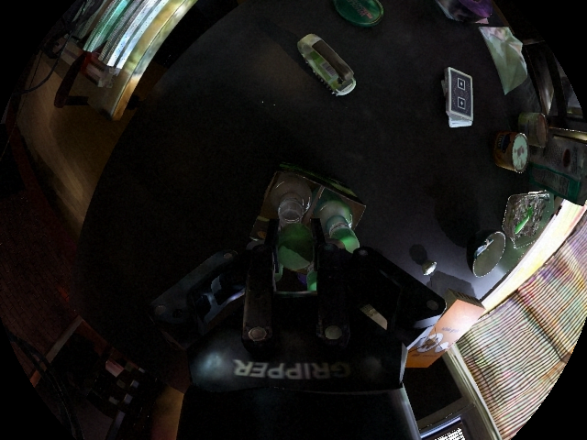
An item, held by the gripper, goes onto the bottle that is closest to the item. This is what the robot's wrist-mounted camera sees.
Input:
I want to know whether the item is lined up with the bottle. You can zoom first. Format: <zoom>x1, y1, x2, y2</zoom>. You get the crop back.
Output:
<zoom>260, 180, 360, 280</zoom>
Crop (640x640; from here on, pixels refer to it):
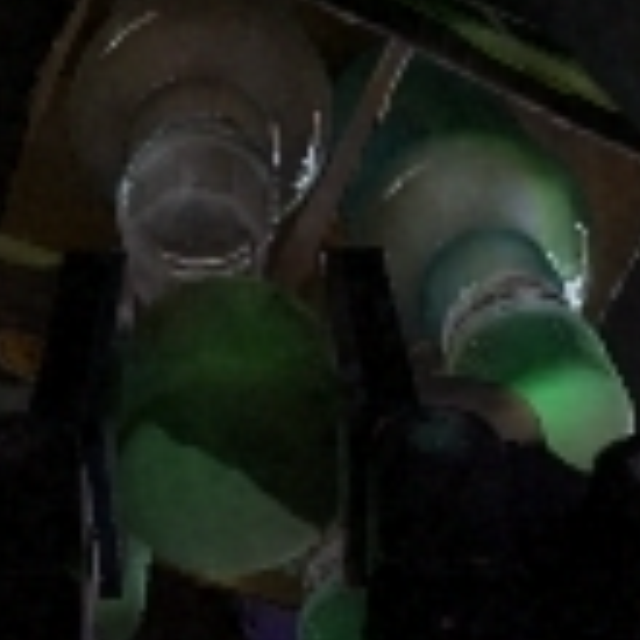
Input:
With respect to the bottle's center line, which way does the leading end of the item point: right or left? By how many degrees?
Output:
0 deg
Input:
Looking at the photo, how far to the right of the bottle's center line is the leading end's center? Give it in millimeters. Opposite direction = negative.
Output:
4.3
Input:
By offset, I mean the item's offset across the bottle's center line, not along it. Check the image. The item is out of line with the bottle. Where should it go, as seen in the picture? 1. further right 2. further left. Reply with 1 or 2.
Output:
2
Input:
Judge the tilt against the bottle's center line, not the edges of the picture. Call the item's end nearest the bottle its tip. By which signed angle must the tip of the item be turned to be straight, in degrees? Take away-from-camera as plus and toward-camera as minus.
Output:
+4°
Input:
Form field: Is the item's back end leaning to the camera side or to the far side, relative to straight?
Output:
The back end leans 4° to the far side.
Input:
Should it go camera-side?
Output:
Yes.
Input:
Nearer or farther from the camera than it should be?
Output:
farther
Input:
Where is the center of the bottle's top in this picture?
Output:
[194, 257]
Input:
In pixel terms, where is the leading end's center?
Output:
[227, 369]
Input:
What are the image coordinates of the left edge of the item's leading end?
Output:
[120, 367]
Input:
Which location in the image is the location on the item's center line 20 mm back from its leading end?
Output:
[227, 468]
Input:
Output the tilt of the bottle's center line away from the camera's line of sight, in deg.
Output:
22 deg
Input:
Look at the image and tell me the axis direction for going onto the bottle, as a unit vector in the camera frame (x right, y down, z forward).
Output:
[0.00, -0.38, 0.93]
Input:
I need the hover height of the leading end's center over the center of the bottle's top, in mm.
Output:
29.4 mm
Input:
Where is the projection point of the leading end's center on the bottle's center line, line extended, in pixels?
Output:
[190, 353]
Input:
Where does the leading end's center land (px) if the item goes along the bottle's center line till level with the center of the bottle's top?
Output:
[226, 271]
